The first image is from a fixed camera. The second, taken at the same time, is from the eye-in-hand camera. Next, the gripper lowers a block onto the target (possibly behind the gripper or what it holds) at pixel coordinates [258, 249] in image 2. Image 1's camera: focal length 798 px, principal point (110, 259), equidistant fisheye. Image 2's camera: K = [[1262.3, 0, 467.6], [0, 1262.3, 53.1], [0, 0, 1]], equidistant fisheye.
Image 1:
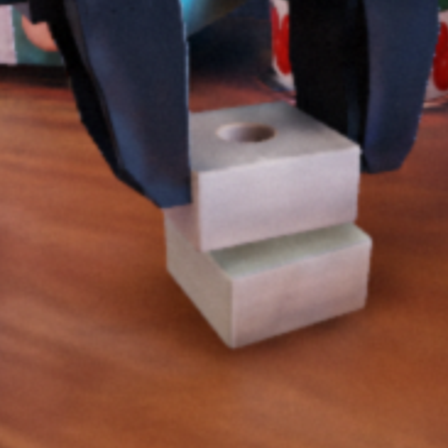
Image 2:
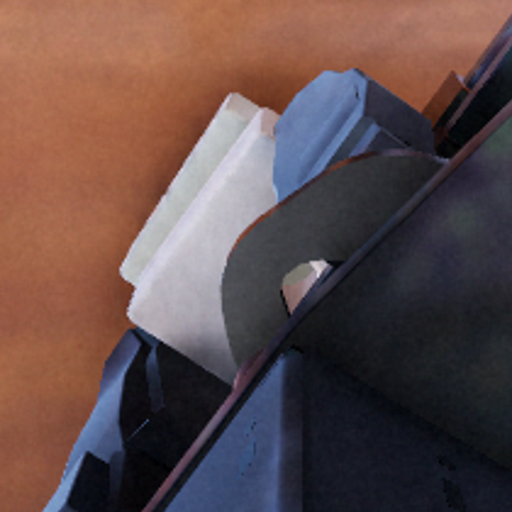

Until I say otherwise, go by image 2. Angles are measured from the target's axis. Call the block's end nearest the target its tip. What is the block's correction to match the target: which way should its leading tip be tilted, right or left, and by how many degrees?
Right, 2 degrees

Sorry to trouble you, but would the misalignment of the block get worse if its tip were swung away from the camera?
No

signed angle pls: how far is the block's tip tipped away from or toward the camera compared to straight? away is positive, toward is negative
-3°

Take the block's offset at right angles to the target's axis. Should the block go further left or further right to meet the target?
left

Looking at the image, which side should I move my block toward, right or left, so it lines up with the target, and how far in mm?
Left, 3.8 mm

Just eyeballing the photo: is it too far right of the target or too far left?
It's too far right.

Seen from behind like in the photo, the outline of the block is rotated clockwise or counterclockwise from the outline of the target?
clockwise

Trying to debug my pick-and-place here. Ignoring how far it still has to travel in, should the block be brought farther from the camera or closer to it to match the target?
Farther

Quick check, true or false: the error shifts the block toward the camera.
True

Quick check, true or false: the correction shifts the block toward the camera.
False
